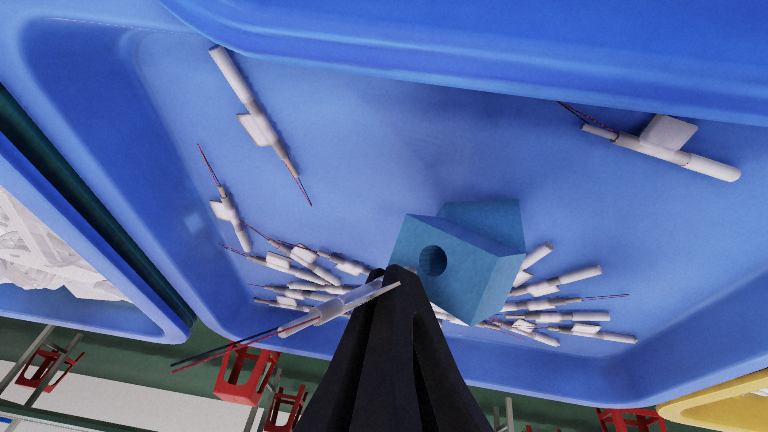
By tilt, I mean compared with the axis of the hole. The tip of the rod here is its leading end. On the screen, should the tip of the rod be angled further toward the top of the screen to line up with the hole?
No
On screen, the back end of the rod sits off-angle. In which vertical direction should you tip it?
Up
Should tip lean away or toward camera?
toward
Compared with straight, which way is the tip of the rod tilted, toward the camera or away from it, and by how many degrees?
Away from the camera, 3°
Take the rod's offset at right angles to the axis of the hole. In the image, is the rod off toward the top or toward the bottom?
Bottom
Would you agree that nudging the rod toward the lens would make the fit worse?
No
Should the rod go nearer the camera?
Yes
